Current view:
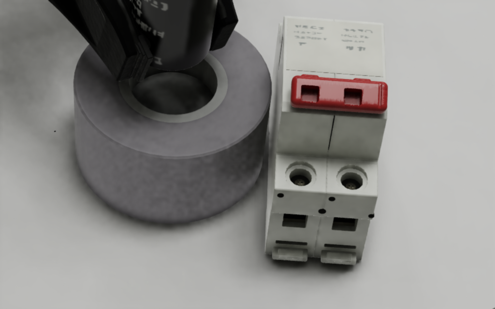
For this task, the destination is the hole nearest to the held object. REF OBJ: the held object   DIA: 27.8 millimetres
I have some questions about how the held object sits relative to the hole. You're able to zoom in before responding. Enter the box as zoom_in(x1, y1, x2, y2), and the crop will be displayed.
zoom_in(50, 0, 250, 200)
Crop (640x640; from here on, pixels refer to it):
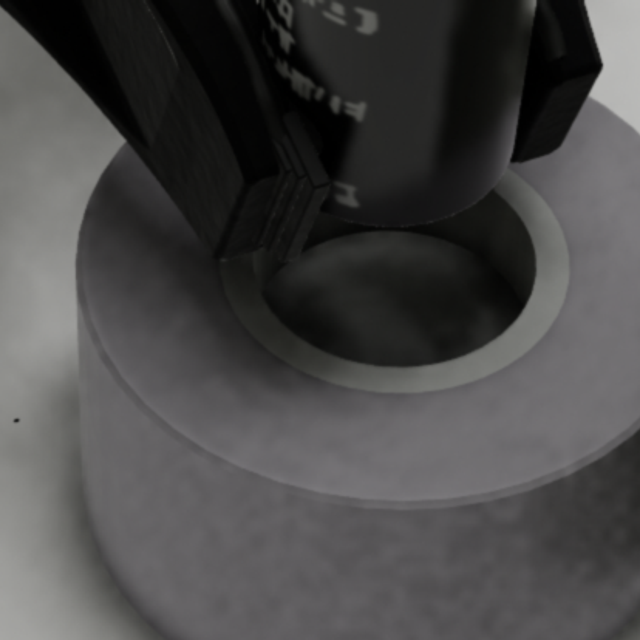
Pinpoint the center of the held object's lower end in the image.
(380, 133)
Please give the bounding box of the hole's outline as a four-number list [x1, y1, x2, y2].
[253, 158, 535, 366]
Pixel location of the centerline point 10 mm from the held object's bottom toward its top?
(388, 68)
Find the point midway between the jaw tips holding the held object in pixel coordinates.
(409, 154)
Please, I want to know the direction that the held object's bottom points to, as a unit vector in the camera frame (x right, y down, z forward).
[-0.13, 0.61, 0.78]
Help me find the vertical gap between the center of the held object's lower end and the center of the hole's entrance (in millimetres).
18.2
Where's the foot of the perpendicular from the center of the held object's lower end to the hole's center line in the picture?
(401, 142)
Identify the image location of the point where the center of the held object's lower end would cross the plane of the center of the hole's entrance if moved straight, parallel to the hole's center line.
(375, 251)
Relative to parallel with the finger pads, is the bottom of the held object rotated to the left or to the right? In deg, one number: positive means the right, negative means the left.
0
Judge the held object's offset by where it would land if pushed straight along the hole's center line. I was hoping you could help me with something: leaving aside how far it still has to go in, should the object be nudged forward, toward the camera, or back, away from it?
forward
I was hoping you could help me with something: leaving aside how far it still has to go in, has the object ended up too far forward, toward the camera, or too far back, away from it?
back
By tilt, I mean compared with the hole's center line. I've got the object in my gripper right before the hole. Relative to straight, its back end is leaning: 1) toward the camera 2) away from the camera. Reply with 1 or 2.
1
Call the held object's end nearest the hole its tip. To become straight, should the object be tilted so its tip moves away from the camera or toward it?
It should be tilted so its tip moves toward the camera.
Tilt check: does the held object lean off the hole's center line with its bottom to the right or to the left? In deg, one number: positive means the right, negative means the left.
-3
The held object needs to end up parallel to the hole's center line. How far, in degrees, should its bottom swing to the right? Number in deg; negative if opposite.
3
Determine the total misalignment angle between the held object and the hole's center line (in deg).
3
